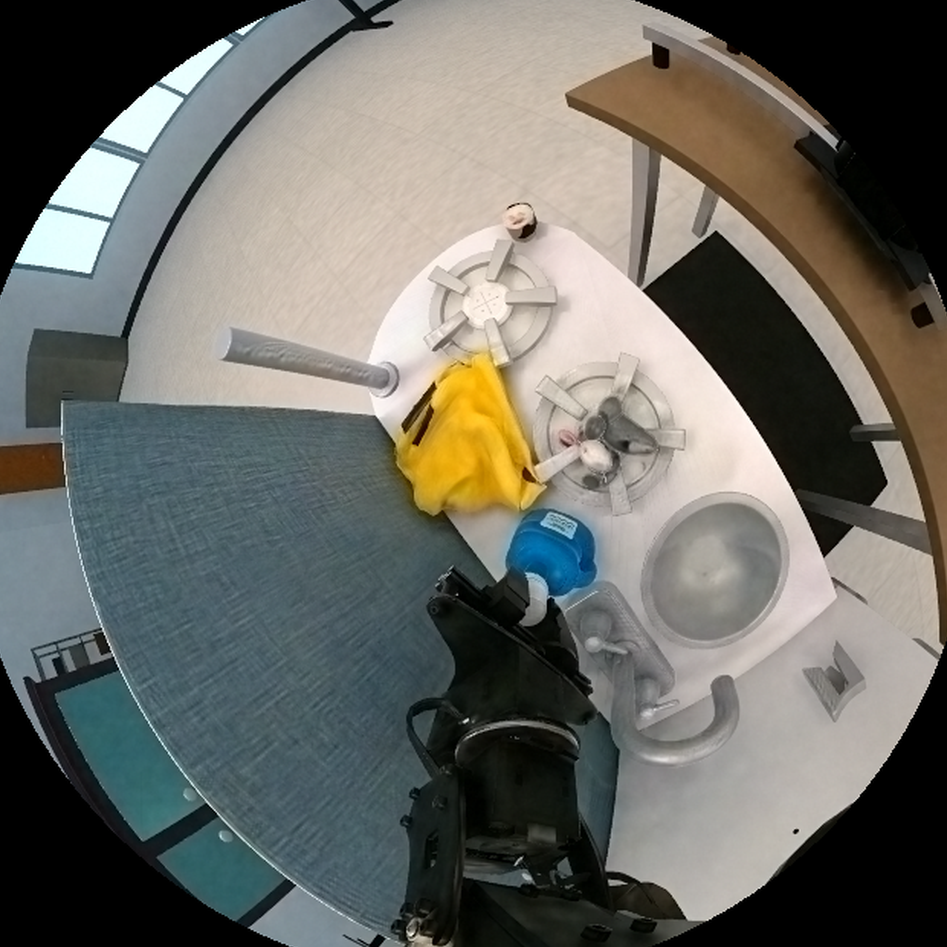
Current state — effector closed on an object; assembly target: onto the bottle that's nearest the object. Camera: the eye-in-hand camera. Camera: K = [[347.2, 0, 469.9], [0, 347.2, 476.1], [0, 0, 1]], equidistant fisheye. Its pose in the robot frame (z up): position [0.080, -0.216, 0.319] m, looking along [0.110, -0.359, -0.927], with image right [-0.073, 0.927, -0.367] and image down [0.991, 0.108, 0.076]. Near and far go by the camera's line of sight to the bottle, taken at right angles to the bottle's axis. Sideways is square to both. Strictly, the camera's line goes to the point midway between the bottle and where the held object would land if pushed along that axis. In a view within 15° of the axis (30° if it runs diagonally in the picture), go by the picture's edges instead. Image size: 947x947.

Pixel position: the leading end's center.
[526, 590]
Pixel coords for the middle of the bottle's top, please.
[533, 578]
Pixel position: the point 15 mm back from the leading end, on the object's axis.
[527, 603]
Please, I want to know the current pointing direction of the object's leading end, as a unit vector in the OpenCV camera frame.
[0.11, -0.18, 0.98]
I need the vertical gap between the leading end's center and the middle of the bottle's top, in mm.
18.4
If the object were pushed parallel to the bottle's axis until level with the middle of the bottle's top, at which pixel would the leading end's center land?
[533, 579]
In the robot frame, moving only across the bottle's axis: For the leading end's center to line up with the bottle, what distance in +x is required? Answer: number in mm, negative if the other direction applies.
-0.9
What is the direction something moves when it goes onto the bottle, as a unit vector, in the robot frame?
[0.00, 0.00, -1.00]
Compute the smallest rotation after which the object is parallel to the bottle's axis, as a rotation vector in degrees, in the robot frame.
[16, -4, 0]
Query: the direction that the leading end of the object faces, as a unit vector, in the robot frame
[-0.08, -0.27, -0.96]
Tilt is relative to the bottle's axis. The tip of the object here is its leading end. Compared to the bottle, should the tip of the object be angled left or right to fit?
Right.
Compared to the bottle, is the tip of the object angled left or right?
Left.
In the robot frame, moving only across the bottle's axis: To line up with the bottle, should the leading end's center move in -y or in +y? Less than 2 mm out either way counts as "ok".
ok
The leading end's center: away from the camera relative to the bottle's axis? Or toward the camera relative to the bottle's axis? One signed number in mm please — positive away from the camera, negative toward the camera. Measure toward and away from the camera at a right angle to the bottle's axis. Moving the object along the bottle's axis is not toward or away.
0.9
